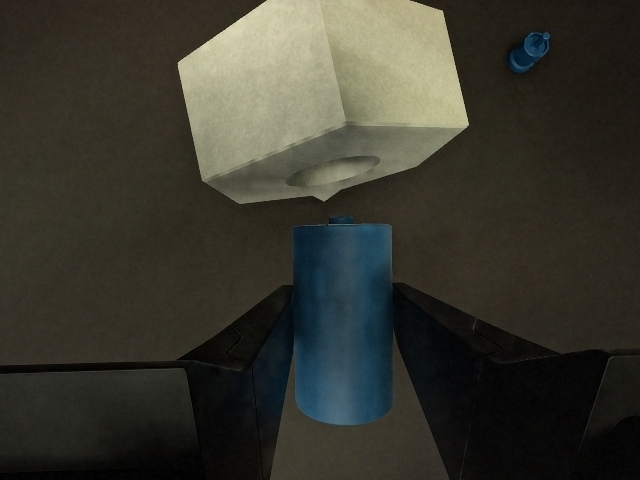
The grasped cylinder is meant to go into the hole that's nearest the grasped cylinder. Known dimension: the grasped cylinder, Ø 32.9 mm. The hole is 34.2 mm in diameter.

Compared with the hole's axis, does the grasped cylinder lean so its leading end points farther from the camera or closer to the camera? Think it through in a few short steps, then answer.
If it were straight, the grasped cylinder would be seen about 86° from end-on
It's seen about 87° from end-on
Its back end leans 87 - 86 = 1° farther from the camera, so its leading end points closer to the camera
So: Closer

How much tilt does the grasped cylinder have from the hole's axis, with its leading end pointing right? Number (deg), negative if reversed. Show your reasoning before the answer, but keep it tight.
Leading end at (340, 216)
50 mm back along its center line: (343, 365)
If it were straight, that would be at (373, 364)
The difference has a component of 29.2 px left
At about 2.99 px/mm, that's 29.2 / 2.99 = 9.8 mm
Its back end leans asin(9.8 / 50) = 11° that way, so its leading end points right
So: 11

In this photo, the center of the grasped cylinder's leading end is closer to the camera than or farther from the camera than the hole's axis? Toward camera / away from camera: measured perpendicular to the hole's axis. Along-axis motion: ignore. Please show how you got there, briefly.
Leading end at (340, 216), hole at (332, 172)
Gap along the axis ≈ 16.3 mm
Pushed straight in, it lands at (330, 169)
Its miss has a component of 3.8 px closer to the camera
Scale that way ≈ 0.64 px/mm
Offset = 3.8 / 0.64 = 5.9 mm
So: Closer

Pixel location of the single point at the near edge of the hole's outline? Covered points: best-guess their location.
(329, 160)

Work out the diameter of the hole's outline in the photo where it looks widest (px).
98 px

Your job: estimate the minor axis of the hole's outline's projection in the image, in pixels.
21 px

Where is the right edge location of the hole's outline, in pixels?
(380, 161)

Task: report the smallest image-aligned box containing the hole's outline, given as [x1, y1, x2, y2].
[285, 155, 380, 186]

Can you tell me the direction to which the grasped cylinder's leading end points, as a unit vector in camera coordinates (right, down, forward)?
[-0.02, -1.00, -0.02]
